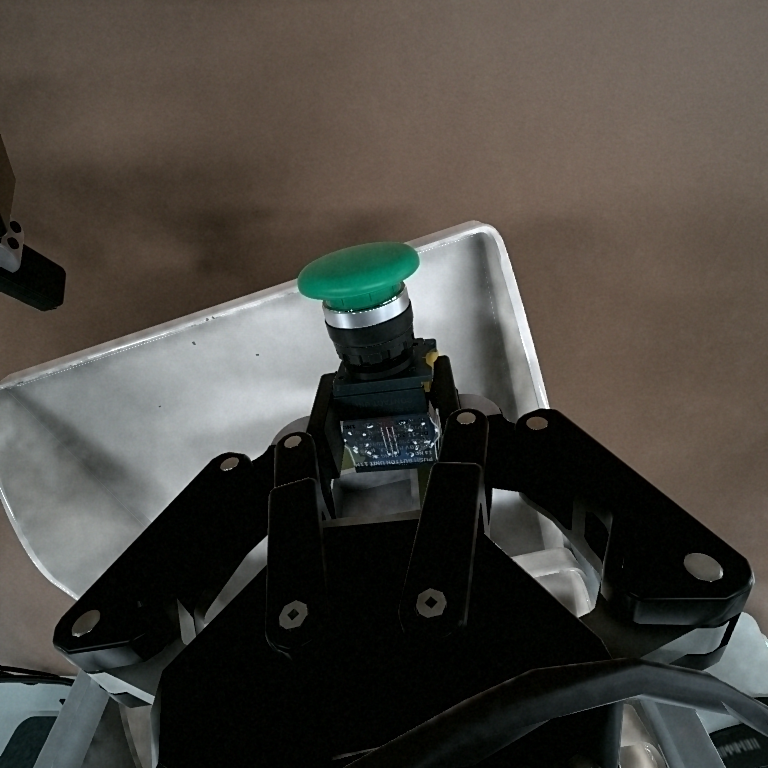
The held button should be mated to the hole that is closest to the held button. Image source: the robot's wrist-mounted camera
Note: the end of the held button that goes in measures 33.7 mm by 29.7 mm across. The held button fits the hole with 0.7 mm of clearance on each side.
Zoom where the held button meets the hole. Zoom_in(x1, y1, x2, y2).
zoom_in(200, 250, 580, 630)
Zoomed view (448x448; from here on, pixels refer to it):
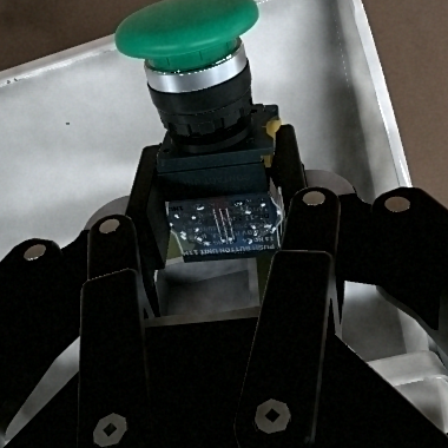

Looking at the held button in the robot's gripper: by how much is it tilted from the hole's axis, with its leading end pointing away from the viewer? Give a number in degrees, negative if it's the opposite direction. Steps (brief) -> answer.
Leading end at (235, 230)
50 mm back along its center line: (204, 102)
If it were straight, that would be at (182, 112)
The difference has a component of 1.0 px away from the viewer
At about 1.56 px/mm, that's 1.0 / 1.56 = 0.6 mm
Its rear end leans asin(0.6 / 50) = 1° that way, so its leading end points toward the viewer
=> -1

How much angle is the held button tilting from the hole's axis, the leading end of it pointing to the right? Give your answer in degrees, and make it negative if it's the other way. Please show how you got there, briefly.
Leading end at (235, 230)
50 mm back along its center line: (204, 102)
If it were straight, that would be at (182, 112)
The difference has a component of 24.4 px to the right
At about 3.36 px/mm, that's 24.4 / 3.36 = 7.3 mm
Its rear end leans asin(7.3 / 50) = 8° that way, so its leading end points to the left
=> -8

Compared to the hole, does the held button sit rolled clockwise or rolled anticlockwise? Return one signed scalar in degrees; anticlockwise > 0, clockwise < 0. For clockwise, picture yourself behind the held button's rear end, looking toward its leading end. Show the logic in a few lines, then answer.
Across its leading end, its midline runs from (191, 234) to (281, 226)
Matched to the hole, that would run from (190, 236) to (281, 223)
So it's rolled about 5° clockwise
=> -5

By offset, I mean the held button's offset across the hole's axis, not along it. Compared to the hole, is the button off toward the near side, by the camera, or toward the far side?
Toward the far side, 5.7 mm.

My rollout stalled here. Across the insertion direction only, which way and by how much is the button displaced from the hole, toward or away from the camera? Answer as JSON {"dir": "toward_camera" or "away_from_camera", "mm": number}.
{"dir": "away_from_camera", "mm": 5.7}

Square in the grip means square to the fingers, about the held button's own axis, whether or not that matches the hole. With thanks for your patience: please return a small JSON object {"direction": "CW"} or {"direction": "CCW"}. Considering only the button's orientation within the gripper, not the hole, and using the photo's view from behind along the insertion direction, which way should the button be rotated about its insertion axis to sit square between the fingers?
{"direction": "CCW"}

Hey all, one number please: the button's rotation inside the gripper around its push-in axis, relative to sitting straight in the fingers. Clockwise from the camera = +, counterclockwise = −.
5°

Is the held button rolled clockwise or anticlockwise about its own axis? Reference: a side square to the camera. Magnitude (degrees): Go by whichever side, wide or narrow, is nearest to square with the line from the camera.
13 deg clockwise

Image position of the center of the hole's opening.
(200, 289)

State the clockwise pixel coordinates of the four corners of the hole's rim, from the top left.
(157, 267), (246, 245), (251, 315), (148, 338)

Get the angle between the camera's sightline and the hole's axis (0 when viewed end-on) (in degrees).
45

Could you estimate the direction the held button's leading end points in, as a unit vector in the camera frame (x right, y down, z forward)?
[0.20, 0.83, 0.51]

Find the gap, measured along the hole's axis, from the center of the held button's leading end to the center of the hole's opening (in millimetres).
11.8

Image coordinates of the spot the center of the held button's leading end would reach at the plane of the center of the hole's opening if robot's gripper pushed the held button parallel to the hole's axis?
(245, 253)

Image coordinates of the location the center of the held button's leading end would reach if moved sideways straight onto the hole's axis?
(188, 267)

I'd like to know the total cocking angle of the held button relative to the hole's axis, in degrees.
8
